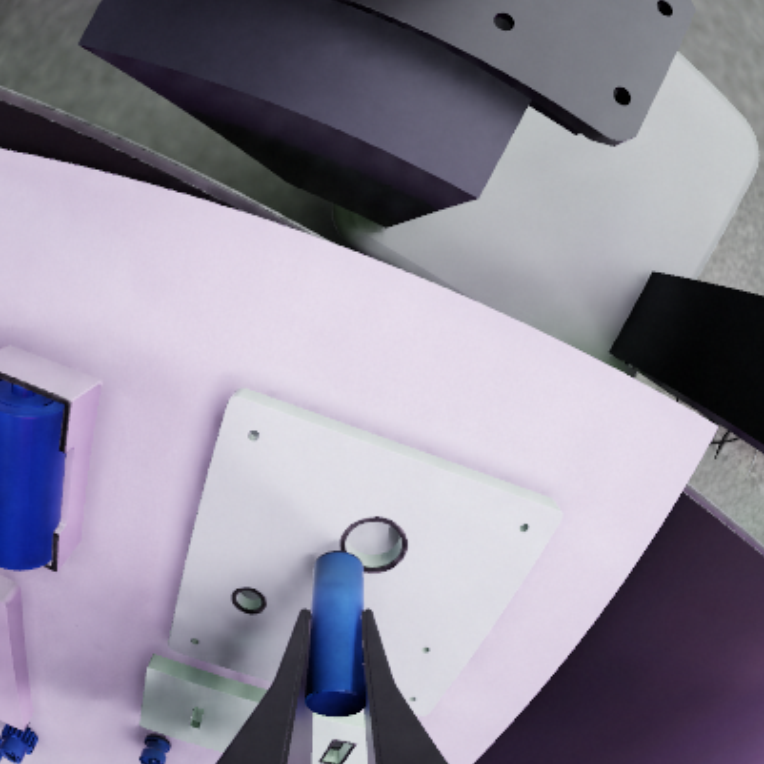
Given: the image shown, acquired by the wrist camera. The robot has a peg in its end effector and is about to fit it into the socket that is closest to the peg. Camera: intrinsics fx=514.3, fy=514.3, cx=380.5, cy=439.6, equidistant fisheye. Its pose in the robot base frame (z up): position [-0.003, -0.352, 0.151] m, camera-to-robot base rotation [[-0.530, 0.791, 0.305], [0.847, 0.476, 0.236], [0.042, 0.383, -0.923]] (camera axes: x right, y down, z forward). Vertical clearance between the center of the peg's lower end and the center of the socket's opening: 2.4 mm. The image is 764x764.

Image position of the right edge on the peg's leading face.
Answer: [363, 566]
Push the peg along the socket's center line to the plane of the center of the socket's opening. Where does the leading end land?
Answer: [338, 562]
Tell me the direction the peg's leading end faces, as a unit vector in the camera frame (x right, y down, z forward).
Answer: [-0.04, -0.55, 0.84]
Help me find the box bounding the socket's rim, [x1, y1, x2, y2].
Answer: [345, 522, 402, 568]
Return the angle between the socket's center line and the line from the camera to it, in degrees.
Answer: 34
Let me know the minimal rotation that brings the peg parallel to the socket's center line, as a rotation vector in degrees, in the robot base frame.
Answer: [6, -9, 0]
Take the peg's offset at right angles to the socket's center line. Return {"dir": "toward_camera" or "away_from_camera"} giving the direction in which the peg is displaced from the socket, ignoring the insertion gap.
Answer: {"dir": "away_from_camera"}
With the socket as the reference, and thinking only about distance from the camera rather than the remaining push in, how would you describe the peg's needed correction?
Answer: Closer to the camera
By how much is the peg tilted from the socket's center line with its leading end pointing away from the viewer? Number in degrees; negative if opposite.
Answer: -10
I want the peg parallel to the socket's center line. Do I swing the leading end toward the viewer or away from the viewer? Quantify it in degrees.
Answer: 10° away
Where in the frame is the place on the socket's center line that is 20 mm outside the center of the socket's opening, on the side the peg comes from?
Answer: [376, 584]
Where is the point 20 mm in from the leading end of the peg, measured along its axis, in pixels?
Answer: [337, 615]
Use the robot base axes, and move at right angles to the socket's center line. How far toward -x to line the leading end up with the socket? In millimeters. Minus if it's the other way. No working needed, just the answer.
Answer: 11.5
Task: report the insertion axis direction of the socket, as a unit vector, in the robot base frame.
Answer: [0.00, 0.00, -1.00]
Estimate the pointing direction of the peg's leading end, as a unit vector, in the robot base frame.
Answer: [-0.15, -0.10, -0.98]
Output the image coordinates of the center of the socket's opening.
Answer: [373, 545]
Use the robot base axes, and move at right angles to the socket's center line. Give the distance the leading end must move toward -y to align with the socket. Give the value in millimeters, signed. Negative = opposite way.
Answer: -6.3
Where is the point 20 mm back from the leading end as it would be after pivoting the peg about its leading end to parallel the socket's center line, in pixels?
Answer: [336, 607]
